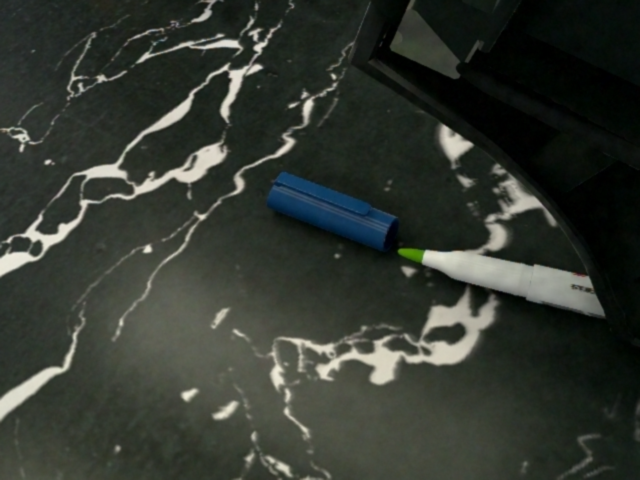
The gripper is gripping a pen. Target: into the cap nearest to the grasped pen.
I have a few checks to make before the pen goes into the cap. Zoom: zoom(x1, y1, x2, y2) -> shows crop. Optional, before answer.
zoom(350, 160, 510, 320)
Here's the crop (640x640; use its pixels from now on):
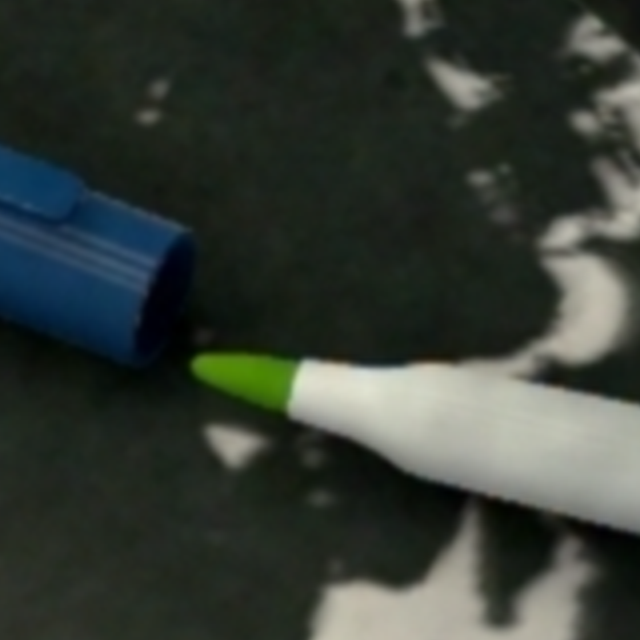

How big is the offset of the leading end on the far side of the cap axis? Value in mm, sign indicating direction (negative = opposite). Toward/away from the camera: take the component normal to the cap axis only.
-2.9

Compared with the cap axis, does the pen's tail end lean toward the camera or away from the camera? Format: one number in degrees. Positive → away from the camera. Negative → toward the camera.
5.1

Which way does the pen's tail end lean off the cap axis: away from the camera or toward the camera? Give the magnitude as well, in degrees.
5.1 degrees away

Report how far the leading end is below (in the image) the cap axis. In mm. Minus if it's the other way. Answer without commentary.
3.6

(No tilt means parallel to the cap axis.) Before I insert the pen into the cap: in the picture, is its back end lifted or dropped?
Lifted
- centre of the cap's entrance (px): (165,299)
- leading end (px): (192,363)
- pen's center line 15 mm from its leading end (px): (399,412)
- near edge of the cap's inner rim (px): (148,292)
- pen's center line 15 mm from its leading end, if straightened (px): (387,440)
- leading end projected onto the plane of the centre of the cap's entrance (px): (136,341)
